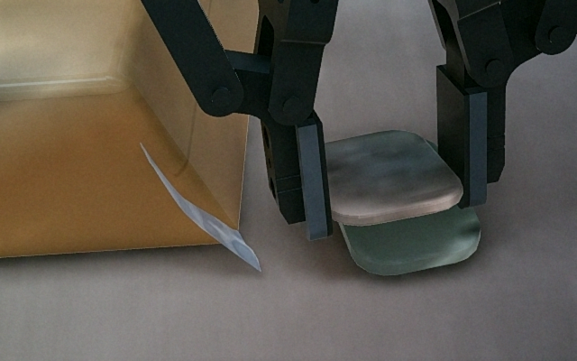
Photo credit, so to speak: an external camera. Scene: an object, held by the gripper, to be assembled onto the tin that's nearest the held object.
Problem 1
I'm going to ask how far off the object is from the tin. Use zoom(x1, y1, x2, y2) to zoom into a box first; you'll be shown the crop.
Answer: zoom(200, 20, 510, 330)
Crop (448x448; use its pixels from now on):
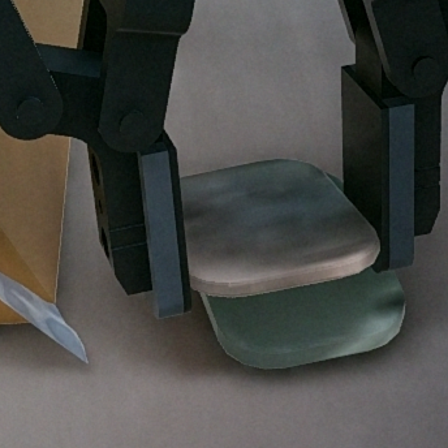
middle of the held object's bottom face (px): (257, 232)
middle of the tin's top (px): (286, 253)
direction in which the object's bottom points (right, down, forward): [0.11, 0.89, 0.43]
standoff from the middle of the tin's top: 10.5 mm
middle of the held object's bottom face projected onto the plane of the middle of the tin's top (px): (257, 268)
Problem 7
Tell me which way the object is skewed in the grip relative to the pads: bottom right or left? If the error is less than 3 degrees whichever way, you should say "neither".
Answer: neither
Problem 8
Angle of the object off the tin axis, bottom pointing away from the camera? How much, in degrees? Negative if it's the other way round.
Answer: -17
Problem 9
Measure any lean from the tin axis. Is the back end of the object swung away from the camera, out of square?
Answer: Yes
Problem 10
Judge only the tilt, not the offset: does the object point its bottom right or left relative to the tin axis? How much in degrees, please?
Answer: 5 degrees right
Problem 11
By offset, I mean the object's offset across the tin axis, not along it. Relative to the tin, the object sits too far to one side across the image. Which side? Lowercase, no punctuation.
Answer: left
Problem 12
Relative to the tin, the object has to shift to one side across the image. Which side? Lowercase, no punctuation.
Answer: right
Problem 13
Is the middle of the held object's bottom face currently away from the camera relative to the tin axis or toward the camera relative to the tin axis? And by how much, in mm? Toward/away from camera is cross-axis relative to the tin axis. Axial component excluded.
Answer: 4.8 mm toward
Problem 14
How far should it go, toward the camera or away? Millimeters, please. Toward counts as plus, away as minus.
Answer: -4.8 mm
